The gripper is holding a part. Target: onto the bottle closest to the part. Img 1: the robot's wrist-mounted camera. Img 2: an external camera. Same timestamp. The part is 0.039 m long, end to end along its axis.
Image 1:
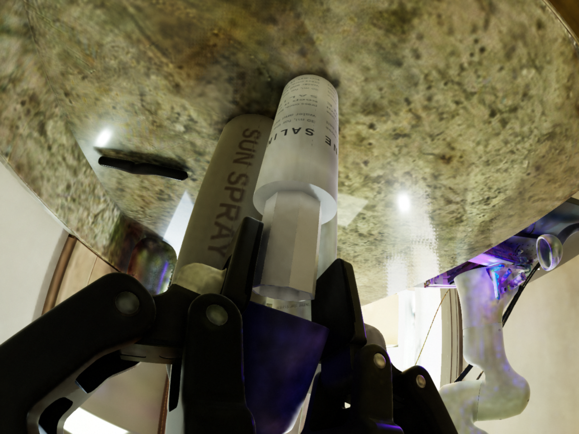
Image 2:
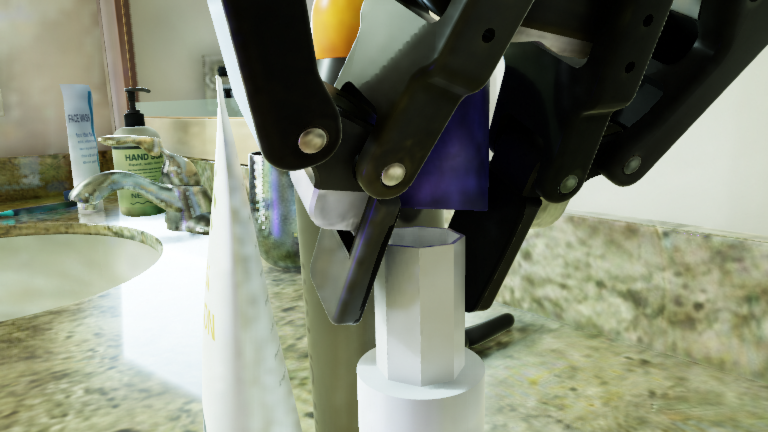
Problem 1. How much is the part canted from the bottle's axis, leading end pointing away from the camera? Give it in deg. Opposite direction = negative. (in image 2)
-11
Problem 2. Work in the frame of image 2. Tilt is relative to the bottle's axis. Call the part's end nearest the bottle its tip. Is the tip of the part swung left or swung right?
It's swung left.
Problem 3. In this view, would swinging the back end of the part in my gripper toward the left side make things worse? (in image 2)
No
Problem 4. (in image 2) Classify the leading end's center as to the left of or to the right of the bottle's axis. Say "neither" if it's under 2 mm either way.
neither
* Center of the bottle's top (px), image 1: x=281, y=294
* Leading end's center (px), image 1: x=280, y=314
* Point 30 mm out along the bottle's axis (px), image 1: x=269, y=378
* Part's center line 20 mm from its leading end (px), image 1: x=260, y=368
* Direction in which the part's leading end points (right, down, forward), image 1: [0.31, -0.85, 0.42]
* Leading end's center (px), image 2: x=418, y=208
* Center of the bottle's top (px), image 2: x=418, y=236
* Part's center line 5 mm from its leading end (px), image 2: x=418, y=189
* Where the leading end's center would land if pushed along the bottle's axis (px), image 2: x=418, y=236
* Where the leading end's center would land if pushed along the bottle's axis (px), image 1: x=283, y=294
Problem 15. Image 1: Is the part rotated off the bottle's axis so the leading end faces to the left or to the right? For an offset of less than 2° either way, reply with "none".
Right
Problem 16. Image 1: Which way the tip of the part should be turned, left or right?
It should be turned to the left.
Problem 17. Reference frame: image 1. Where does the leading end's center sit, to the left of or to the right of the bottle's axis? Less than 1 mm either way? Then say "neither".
neither
